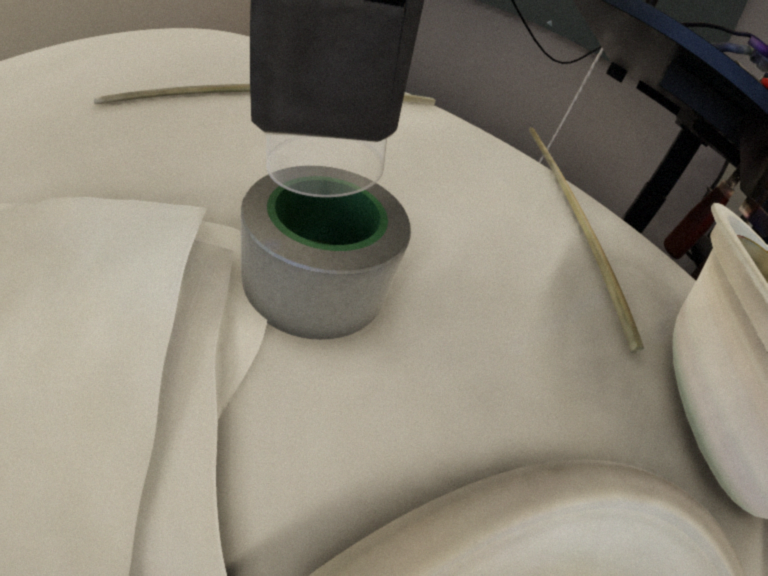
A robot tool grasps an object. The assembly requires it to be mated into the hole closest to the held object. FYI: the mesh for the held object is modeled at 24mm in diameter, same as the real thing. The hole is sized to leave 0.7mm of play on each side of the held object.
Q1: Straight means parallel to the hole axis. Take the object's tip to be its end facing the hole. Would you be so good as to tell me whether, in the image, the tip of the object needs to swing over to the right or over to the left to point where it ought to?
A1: It needs to swing 7° over to the left.
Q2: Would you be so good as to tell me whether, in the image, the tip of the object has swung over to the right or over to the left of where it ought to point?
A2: It has swung 7° over to the right.
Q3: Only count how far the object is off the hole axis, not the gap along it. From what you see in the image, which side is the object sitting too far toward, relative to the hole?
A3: The left
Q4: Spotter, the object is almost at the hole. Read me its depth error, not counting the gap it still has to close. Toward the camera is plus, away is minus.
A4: +4.0 mm
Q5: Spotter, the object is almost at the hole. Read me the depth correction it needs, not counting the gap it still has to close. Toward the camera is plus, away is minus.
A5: -4.0 mm
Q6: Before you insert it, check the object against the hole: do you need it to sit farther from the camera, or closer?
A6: Farther
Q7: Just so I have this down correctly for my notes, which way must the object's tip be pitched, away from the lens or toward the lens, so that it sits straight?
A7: Toward
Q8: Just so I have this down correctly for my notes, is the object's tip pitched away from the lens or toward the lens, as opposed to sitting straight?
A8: Away
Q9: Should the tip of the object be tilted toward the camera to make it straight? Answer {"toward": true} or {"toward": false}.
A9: {"toward": true}
